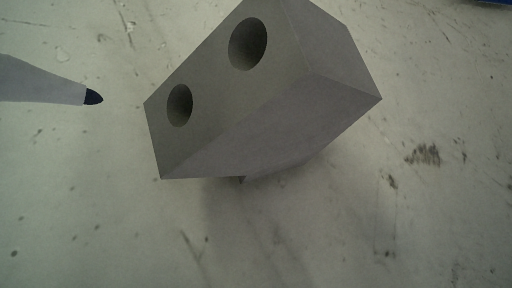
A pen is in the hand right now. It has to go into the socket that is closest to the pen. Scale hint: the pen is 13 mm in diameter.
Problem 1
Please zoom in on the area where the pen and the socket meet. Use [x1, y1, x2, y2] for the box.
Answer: [0, 0, 270, 270]
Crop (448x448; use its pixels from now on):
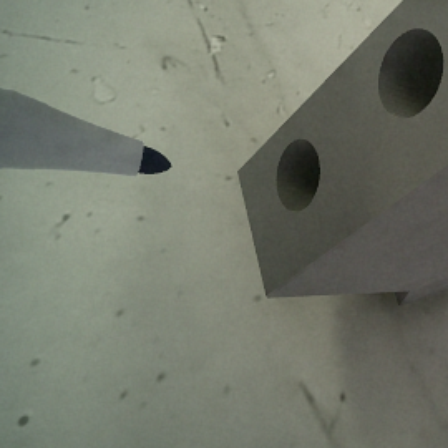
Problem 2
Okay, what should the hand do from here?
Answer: Tilt the pen's back end 5° toward the bottom of the picture and 15° to the near side, pivoting on its leading end. Shift the pen 0.2 cm toward the top of the picture and 0.2 cm to the far side. Then guide it straight in.
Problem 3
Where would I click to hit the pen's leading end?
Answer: [172, 166]
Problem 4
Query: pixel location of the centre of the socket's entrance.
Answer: [297, 175]
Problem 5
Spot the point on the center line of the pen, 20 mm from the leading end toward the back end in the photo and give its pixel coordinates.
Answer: [29, 134]
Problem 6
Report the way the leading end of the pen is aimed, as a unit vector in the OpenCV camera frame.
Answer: [0.81, 0.16, 0.56]
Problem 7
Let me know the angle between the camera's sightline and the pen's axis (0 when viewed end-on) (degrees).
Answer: 82°
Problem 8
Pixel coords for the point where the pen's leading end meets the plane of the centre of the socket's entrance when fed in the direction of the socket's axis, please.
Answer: [301, 184]
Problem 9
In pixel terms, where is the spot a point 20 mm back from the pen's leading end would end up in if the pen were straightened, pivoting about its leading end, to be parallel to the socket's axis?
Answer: [31, 147]
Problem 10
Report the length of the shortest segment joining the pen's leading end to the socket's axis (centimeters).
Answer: 0.3 cm
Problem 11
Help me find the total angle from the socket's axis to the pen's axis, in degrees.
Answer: 16°
